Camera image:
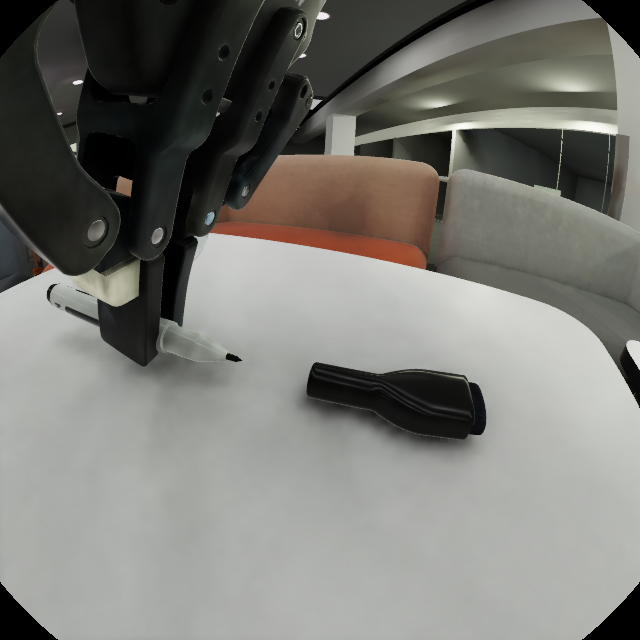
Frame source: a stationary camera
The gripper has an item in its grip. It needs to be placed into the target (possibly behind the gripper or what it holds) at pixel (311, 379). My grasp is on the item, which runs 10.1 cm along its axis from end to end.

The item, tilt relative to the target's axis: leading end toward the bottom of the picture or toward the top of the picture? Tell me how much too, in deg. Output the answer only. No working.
2 deg down

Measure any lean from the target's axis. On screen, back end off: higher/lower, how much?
Higher, 2°

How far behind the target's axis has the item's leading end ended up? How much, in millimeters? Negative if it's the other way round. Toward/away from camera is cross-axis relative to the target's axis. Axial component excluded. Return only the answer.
-3

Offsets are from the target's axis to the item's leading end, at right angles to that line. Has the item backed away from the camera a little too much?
No

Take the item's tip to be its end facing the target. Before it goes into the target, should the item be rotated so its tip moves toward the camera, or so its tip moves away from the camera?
It should be rotated so its tip moves toward the camera.

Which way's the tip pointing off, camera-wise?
Away from the camera.
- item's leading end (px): (242, 360)
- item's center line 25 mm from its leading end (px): (172, 338)
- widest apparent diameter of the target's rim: 31 px
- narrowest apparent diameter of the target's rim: 6 px
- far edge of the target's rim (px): (314, 380)
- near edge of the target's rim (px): (308, 378)
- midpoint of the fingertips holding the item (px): (140, 335)
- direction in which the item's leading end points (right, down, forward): [0.97, 0.23, -0.10]
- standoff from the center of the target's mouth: 20 mm
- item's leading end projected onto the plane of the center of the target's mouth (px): (309, 376)
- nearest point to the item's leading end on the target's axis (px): (246, 364)
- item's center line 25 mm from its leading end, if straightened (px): (176, 343)
